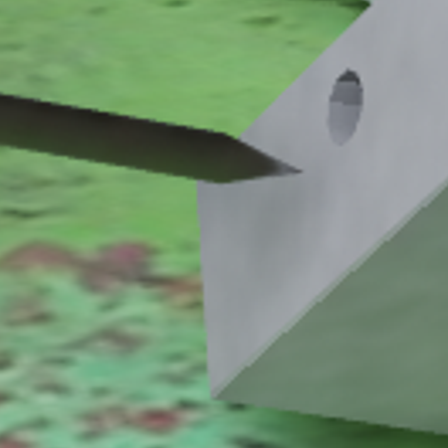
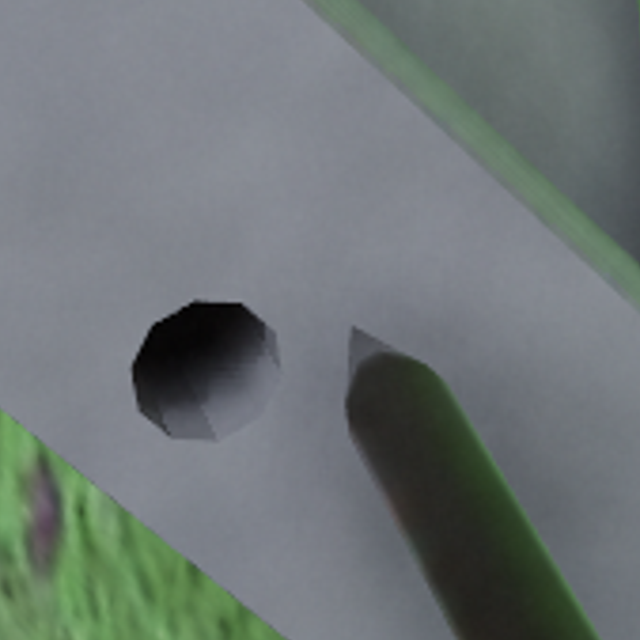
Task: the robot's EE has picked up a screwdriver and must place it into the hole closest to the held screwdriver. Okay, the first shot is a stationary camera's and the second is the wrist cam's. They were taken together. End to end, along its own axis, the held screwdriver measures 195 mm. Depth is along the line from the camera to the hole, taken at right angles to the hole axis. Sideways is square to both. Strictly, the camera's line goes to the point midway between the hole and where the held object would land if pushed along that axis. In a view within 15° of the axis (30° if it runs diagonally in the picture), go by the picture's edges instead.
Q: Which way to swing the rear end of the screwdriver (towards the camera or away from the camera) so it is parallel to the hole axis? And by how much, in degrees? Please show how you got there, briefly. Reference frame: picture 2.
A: Leading end at (351, 325)
30 mm back along its center line: (510, 609)
If it were straight, that would be at (500, 558)
The difference has a component of 50.7 px away from the camera
At about 17.97 px/mm, that's 50.7 / 17.97 = 2.8 mm
Its rear end leans asin(2.8 / 30) = 5° that way, so its leading end points towards the camera
Answer: 5 degrees towards
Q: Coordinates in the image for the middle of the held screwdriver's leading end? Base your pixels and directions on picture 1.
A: (304, 172)
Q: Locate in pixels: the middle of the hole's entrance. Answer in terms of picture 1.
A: (344, 107)
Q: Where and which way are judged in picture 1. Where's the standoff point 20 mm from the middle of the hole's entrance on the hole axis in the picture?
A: (188, 80)
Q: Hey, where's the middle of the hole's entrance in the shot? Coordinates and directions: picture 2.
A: (207, 371)
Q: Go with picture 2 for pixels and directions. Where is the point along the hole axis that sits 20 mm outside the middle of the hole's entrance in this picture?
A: (282, 519)
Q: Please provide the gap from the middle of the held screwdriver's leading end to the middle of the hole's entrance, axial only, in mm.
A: 4.7
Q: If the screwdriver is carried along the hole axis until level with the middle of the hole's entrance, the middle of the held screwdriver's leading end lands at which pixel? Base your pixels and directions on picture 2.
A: (331, 295)
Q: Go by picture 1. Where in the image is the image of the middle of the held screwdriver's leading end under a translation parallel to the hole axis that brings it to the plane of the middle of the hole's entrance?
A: (340, 179)
